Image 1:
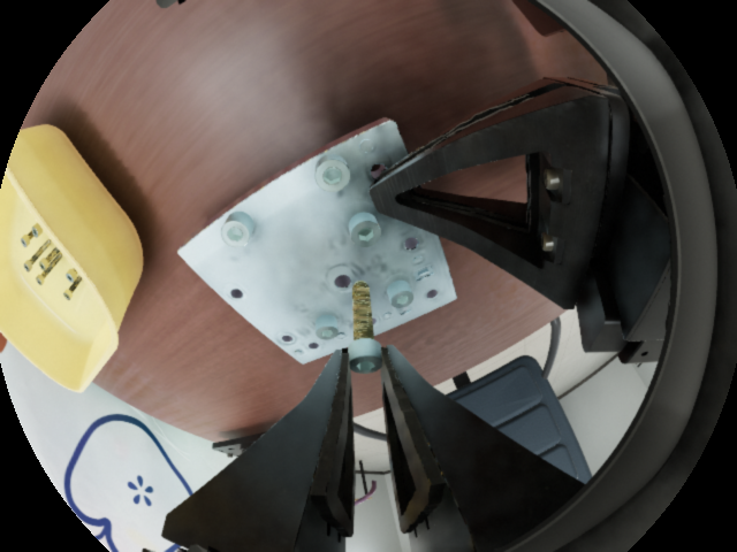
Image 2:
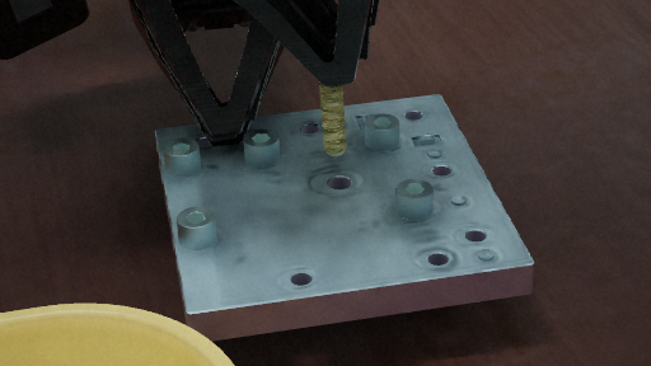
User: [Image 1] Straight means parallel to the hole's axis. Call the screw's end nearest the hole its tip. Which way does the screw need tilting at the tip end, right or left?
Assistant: Left
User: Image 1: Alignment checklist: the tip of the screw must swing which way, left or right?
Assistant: left
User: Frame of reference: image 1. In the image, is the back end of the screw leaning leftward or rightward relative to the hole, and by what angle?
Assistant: Leftward, 6°
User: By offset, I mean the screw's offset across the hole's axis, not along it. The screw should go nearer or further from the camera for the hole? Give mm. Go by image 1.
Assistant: Further, 2 mm.
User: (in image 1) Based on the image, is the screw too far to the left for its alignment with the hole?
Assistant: No
